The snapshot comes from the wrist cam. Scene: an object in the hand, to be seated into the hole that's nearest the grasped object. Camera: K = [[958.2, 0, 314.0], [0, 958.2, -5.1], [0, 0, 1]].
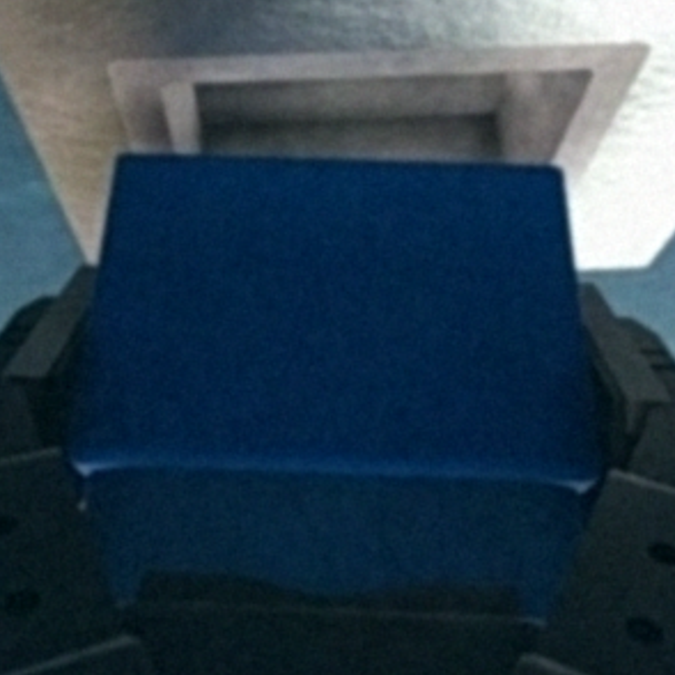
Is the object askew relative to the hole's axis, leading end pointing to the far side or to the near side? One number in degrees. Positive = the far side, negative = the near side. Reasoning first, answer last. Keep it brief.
Leading end at (335, 242)
30 mm back along its center line: (331, 438)
If it were straight, that would be at (348, 437)
The difference has a component of 0.3 px to the far side
At about 1.5 px/mm, that's 0.3 / 1.5 = 0.2 mm
Its tail end leans asin(0.2 / 30) = 0° that way
Answer: 0

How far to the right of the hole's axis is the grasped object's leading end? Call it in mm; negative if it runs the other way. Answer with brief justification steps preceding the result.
Leading end at (335, 242), hole at (367, 173)
Gap along the axis ≈ 11.7 mm
Pushed straight in, it lands at (331, 178)
Its miss has a component of 36.5 px left
Scale that way ≈ 5.8 px/mm
Offset = 36.5 / 5.8 = 6.3 mm
Answer: -6.3

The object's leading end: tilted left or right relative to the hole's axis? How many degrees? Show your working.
Leading end at (335, 242)
30 mm back along its center line: (331, 438)
If it were straight, that would be at (348, 437)
The difference has a component of 17.4 px left
At about 6.79 px/mm, that's 17.4 / 6.79 = 2.6 mm
Its tail end leans asin(2.6 / 30) = 5° that way, so its leading end points right
Answer: right, 5°

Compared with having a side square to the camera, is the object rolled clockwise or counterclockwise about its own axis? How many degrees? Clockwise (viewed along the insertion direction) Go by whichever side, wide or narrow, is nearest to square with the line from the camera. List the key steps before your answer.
Across its leading end, its midline runs from (146, 236) to (526, 248)
Square to the camera, that would run from (146, 237) to (526, 248)
So it's rolled about 0°
Answer: 0°
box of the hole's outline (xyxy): [159, 68, 597, 252]
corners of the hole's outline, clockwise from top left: (159, 84), (597, 68), (516, 238), (196, 252)
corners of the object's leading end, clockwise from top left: (113, 151), (566, 164), (497, 309), (169, 298)
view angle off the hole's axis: 64°
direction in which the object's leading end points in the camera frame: [0.03, -0.81, 0.58]
